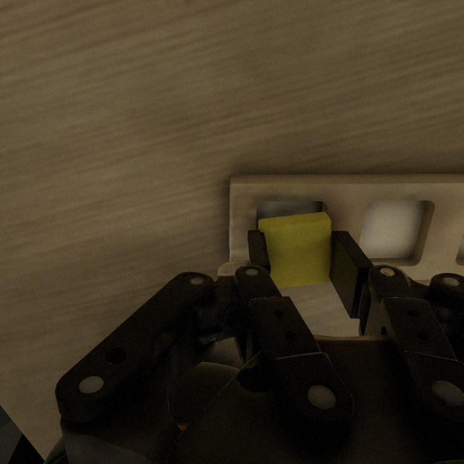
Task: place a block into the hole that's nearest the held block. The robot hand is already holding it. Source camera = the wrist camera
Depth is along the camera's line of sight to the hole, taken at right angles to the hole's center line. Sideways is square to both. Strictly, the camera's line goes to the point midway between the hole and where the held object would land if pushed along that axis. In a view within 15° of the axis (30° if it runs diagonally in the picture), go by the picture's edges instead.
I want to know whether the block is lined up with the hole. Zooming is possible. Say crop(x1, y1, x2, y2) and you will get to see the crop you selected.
crop(220, 160, 350, 290)
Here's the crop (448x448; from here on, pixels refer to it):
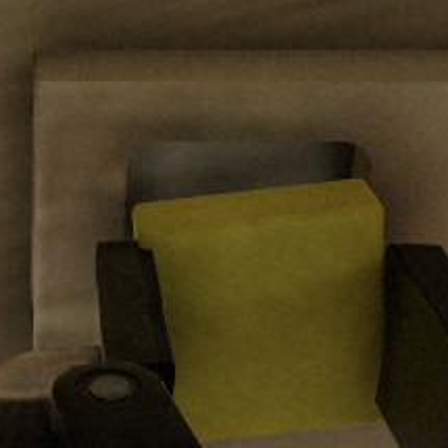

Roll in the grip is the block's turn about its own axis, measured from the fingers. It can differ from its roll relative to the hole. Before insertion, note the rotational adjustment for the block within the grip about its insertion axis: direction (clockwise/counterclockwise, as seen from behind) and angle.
Clockwise, 7.1°

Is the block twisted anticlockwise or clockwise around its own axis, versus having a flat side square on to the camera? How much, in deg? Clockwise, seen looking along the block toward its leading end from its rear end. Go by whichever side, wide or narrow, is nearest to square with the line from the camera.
clockwise, 15.7 degrees

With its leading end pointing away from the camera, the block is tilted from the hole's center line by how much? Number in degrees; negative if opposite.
4.0

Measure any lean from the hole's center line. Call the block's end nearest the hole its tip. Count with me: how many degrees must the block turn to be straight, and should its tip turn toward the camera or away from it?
4.0 degrees, toward the camera.

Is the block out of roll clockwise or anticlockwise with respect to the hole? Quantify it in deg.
anticlockwise, 7.5 degrees

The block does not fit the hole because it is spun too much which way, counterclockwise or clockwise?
counterclockwise

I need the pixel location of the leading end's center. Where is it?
(253, 295)

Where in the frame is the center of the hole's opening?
(241, 261)

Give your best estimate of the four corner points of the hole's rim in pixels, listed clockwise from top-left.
(127, 141), (375, 142), (343, 370), (116, 371)

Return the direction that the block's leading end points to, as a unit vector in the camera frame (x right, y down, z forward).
[-0.02, -0.39, 0.92]

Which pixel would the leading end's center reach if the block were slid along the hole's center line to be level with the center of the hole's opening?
(241, 263)

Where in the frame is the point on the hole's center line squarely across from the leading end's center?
(252, 293)

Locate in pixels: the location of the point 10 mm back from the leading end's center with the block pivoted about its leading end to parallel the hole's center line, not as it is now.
(267, 333)
